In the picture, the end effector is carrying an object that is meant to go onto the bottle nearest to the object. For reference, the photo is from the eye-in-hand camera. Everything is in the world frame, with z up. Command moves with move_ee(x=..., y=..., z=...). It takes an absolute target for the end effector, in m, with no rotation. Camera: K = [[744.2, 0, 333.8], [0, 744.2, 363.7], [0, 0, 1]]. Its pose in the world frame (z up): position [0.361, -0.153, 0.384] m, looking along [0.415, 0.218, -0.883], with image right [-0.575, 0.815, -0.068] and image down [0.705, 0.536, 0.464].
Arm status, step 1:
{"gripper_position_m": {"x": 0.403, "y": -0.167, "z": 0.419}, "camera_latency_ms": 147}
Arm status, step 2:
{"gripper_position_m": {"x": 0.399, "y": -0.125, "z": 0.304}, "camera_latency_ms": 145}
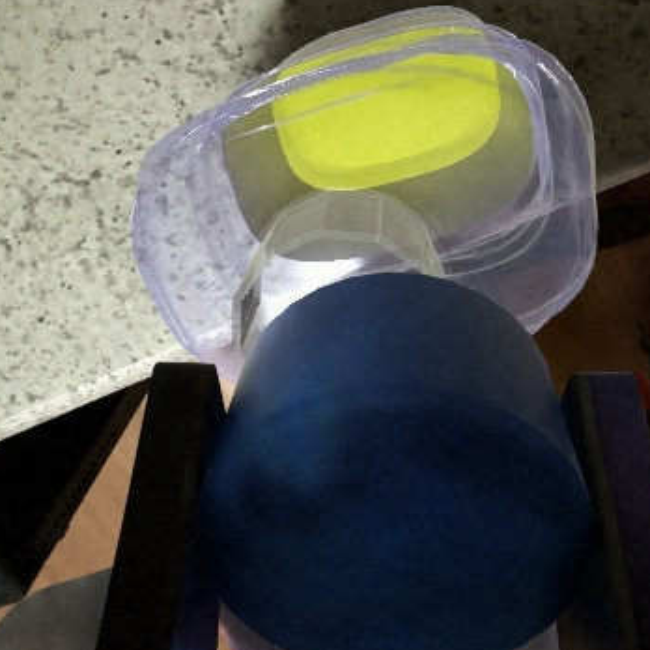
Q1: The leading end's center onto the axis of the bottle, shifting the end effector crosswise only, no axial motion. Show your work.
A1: Now at {"x": 0.399, "y": -0.125, "z": 0.304}
Move by {"x": 0.005, "y": -0.007, "z": 0.000}
x: 0.399 + 0.005 = 0.404
y: -0.125 - 0.007 = -0.132
z: 0.304 + 0.000 = 0.304
Answer: move_ee(x=0.404, y=-0.132, z=0.304)
